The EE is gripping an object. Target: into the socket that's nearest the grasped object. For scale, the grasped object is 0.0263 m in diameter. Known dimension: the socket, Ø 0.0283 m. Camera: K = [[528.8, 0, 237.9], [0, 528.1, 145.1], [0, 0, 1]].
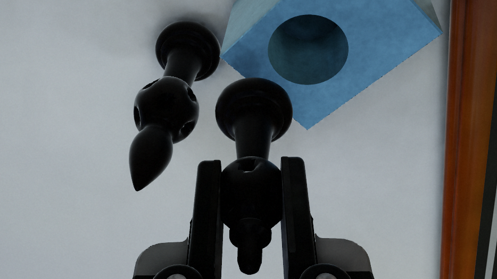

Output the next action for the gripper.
Tilt the object's tail end 4° left, pivoting on its leading end. Shift the object 16.9 mm right and 12.0 mm toward the camera. Then guide it straight in.
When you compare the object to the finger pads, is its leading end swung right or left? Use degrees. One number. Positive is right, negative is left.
1
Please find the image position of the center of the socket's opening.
(307, 51)
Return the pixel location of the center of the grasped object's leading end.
(254, 107)
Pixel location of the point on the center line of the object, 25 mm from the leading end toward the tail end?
(252, 156)
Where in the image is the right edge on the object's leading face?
(292, 109)
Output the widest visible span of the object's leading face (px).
76 px
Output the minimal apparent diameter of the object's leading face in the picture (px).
61 px
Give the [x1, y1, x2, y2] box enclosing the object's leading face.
[216, 75, 292, 136]
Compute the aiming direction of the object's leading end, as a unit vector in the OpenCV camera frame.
[0.04, -0.65, 0.76]
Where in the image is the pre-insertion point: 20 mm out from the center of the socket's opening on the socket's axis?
(307, 82)
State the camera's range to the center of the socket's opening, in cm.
19.1 cm
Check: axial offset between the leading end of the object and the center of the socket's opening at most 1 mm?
no
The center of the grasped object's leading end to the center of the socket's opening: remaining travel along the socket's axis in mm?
19.6 mm
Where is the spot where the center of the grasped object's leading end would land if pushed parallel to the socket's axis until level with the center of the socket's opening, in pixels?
(258, 76)
